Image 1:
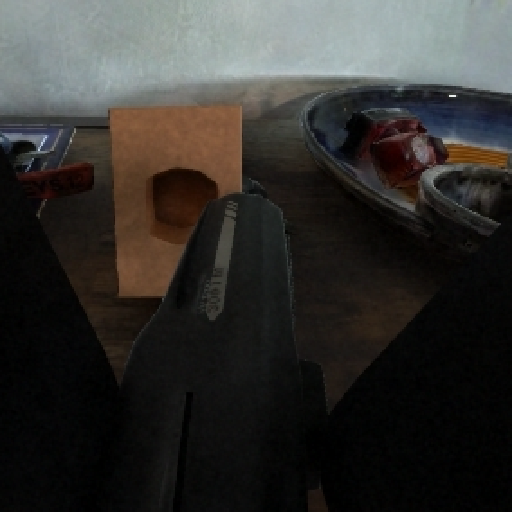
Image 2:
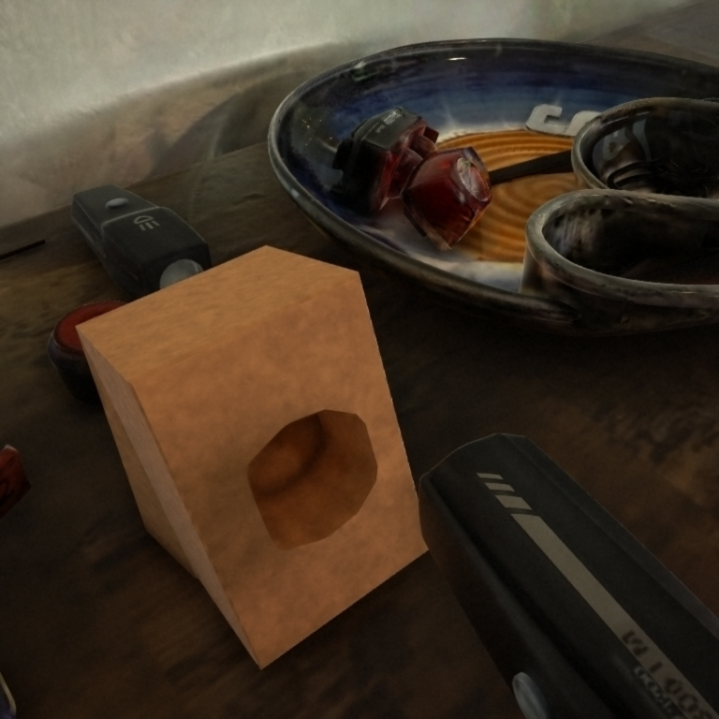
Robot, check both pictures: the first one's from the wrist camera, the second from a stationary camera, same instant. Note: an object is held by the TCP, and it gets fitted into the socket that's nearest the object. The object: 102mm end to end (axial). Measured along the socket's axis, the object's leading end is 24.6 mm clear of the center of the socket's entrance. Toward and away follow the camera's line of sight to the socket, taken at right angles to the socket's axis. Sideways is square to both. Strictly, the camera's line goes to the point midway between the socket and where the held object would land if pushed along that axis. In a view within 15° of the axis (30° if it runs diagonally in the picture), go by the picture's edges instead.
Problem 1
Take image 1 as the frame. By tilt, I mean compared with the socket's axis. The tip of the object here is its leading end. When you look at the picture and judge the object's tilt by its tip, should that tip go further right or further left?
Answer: The tip should go further left.

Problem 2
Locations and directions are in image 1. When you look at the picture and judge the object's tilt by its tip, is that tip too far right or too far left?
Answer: The tip is too far right.

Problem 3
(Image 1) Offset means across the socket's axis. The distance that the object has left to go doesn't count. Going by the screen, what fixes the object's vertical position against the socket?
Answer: Bring it higher

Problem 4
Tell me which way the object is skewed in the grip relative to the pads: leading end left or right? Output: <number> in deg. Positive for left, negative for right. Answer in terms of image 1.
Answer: -4

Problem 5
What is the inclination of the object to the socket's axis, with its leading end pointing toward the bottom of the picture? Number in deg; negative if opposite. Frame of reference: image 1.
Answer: -18

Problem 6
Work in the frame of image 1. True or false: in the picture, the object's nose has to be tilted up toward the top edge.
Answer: False

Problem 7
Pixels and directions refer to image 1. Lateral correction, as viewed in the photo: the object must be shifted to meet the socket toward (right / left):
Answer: Left
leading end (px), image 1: (241, 226)
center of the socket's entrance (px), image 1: (180, 206)
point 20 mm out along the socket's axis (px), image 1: (177, 218)
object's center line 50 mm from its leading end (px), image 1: (227, 342)
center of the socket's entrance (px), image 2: (314, 479)
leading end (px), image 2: (465, 482)
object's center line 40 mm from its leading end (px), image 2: (606, 655)
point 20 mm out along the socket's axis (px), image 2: (365, 521)
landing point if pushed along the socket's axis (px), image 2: (393, 438)
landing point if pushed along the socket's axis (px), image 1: (235, 210)

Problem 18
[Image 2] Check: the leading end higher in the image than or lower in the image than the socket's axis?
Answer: higher

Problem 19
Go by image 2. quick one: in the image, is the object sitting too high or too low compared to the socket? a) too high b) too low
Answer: a

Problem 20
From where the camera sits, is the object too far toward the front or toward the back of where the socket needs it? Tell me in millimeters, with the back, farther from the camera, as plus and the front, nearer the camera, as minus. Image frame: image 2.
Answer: +12.5 mm

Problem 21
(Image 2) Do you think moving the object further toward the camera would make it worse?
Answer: No
